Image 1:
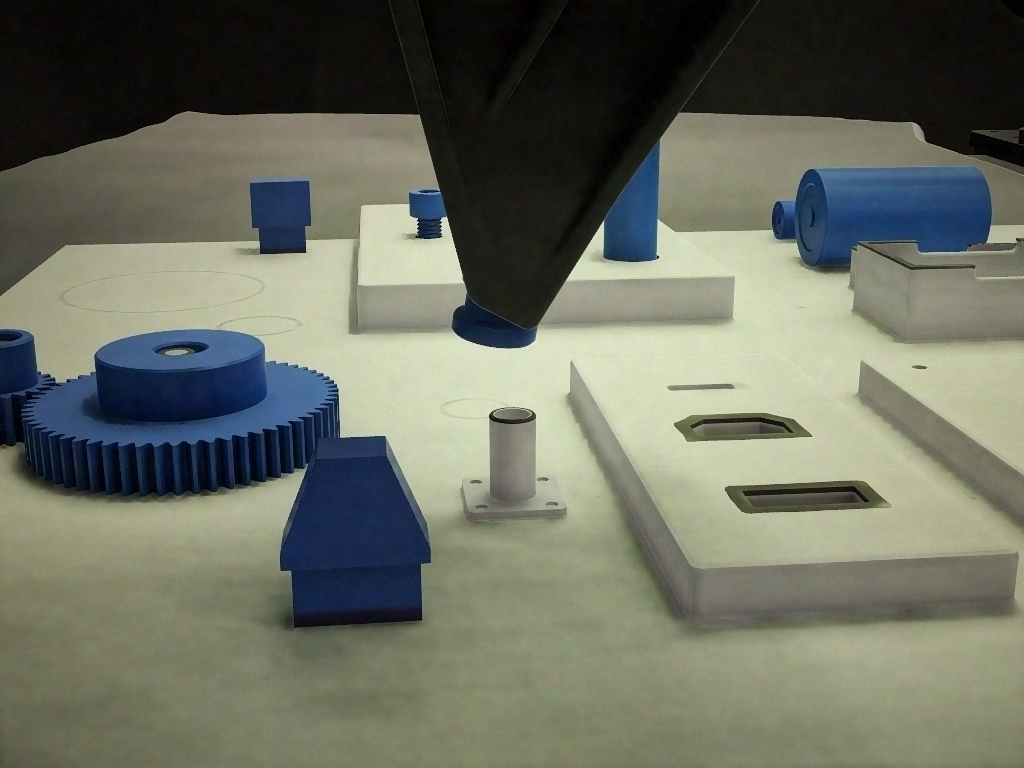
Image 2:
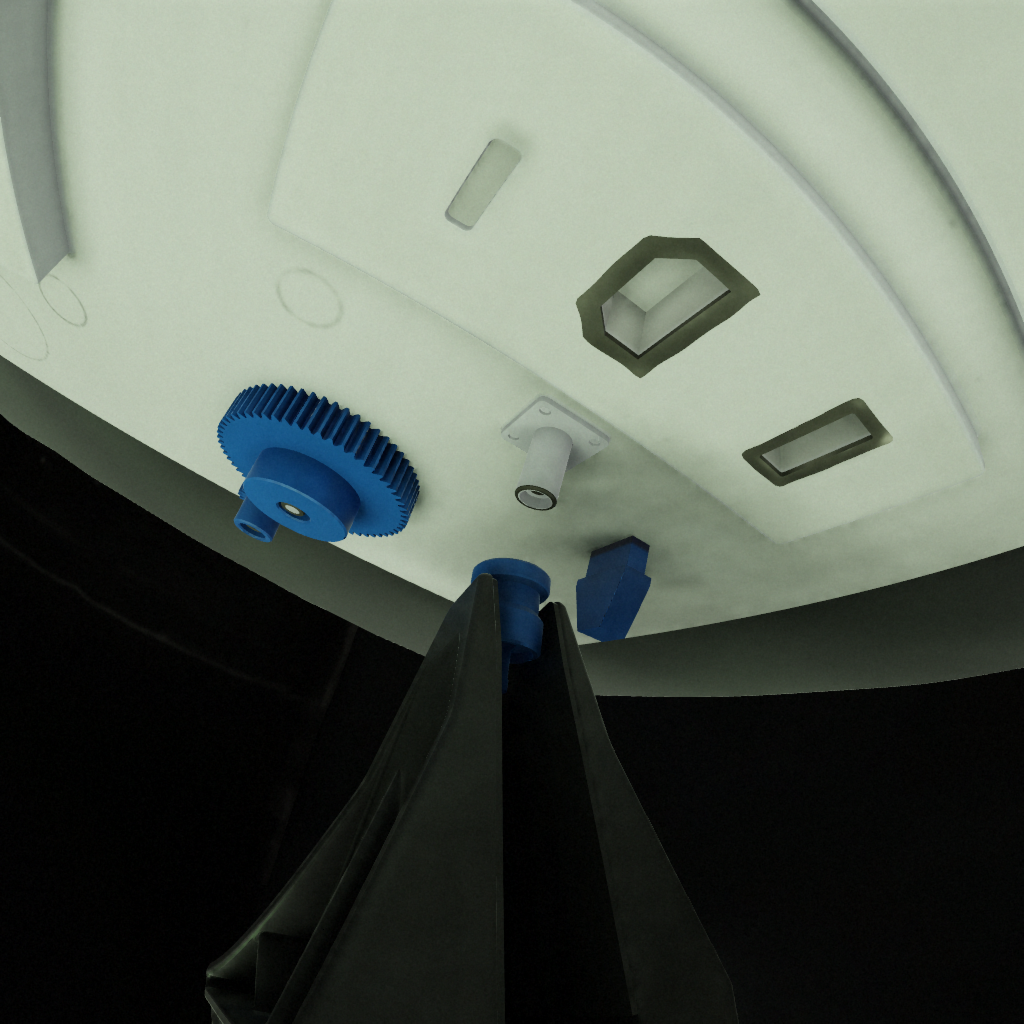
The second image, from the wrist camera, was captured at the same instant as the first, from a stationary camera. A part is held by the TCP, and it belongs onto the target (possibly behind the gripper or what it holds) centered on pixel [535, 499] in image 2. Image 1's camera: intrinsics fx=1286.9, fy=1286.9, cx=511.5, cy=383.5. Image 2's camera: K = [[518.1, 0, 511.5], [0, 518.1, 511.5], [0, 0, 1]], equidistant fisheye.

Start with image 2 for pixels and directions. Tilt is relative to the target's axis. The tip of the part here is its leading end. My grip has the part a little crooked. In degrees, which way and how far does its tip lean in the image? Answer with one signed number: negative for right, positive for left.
8°

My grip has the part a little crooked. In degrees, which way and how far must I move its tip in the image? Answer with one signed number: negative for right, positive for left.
-8°

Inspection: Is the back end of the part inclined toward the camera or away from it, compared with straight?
The back end is inclined 6° toward the camera.

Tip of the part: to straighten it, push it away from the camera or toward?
Toward

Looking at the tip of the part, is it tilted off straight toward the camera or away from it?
Away

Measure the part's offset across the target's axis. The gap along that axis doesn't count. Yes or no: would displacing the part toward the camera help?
Yes

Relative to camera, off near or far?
Far
